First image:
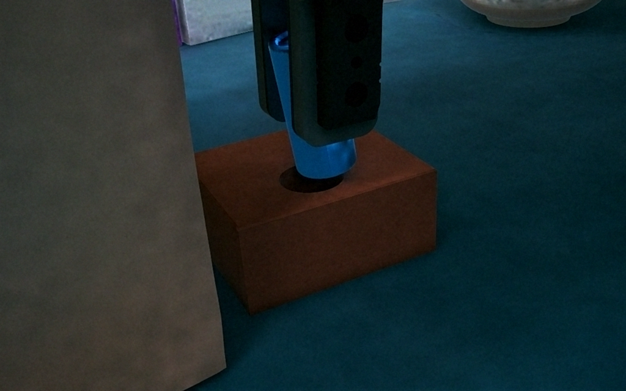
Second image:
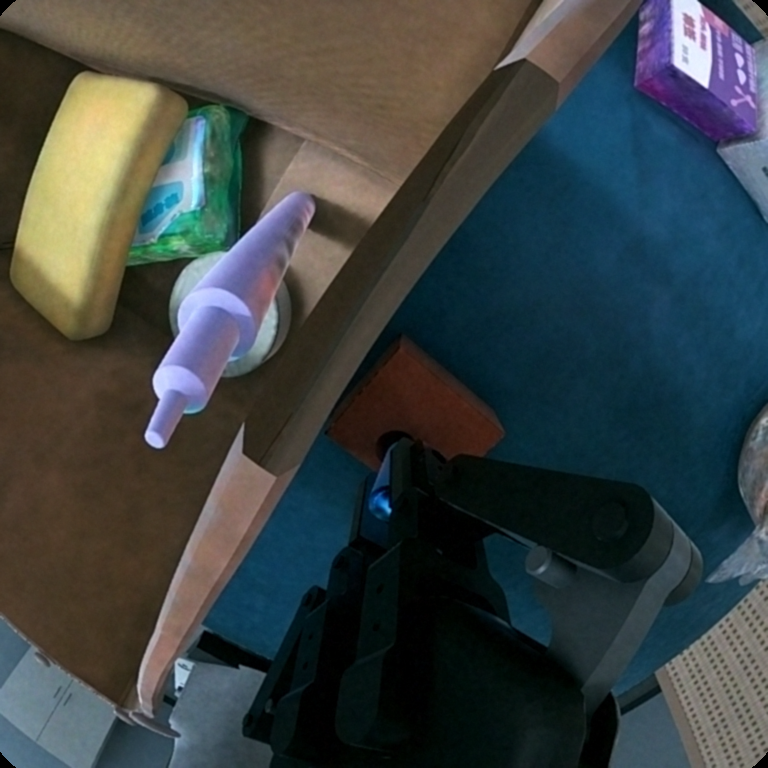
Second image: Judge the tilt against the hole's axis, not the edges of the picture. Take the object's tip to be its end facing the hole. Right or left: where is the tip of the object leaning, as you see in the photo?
right
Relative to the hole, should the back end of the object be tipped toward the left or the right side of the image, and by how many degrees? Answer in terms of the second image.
Toward the right side, 7 degrees
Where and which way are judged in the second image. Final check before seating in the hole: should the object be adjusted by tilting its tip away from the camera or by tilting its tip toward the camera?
It should be adjusted by tilting its tip 4° toward the camera.
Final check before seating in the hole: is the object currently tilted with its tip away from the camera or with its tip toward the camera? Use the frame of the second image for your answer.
It is tilted with its tip 4° away from the camera.
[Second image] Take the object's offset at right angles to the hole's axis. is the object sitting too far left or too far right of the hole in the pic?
too far right
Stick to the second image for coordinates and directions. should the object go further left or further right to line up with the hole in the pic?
further left
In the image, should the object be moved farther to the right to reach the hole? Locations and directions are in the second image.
No
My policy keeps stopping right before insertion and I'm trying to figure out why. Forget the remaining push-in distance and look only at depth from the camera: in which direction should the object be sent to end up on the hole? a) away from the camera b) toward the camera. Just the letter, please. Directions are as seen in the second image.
b
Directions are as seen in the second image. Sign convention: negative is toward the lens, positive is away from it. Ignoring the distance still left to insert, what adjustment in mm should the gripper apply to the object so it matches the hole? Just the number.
-3
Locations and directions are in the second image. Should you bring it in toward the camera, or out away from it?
In toward the camera
